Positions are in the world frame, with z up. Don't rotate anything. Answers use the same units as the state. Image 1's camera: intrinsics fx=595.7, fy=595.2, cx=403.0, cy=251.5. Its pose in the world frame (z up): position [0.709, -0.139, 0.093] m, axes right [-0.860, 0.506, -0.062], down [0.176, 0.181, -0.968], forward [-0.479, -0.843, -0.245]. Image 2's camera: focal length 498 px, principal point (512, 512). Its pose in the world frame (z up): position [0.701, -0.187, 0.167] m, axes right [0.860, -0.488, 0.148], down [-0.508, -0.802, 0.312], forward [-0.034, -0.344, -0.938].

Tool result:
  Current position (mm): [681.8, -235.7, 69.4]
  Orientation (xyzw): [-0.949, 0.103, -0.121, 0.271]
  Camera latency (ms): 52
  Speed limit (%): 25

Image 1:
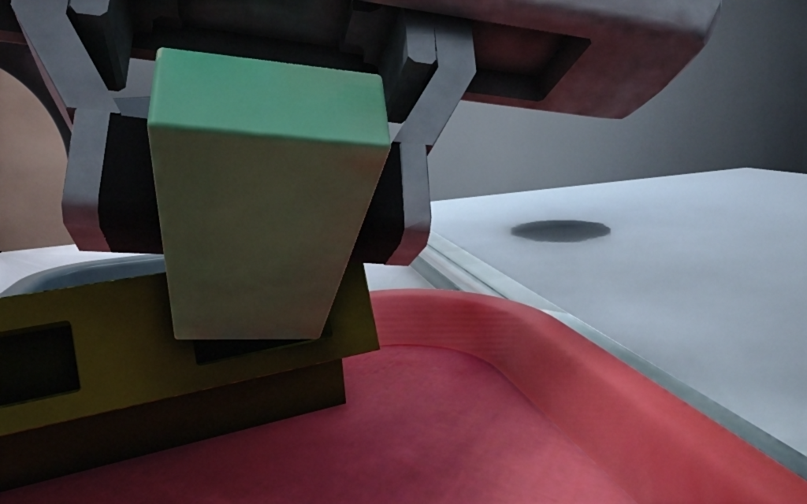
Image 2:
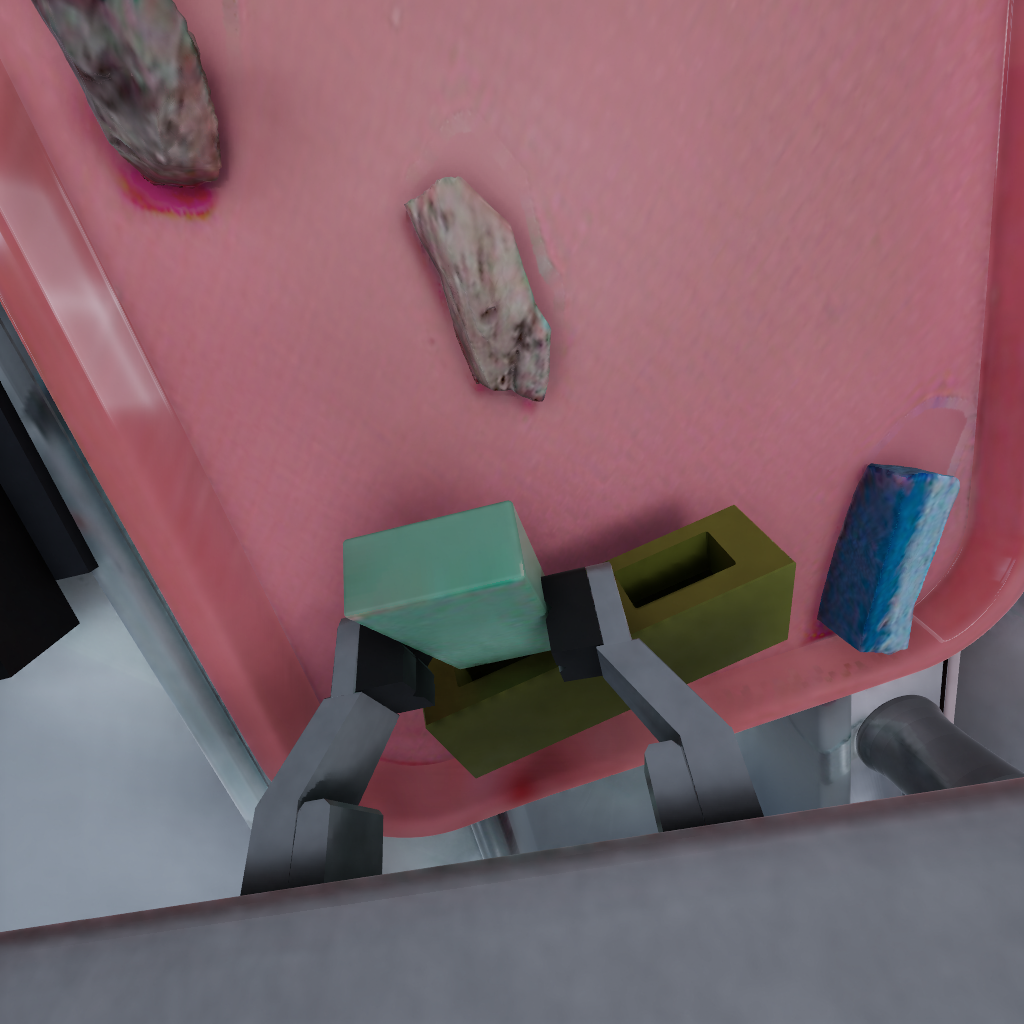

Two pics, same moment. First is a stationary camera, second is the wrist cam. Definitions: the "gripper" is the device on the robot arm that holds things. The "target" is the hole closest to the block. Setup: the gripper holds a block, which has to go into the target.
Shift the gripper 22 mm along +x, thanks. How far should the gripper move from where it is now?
[22.0, 0.0, 0.0]
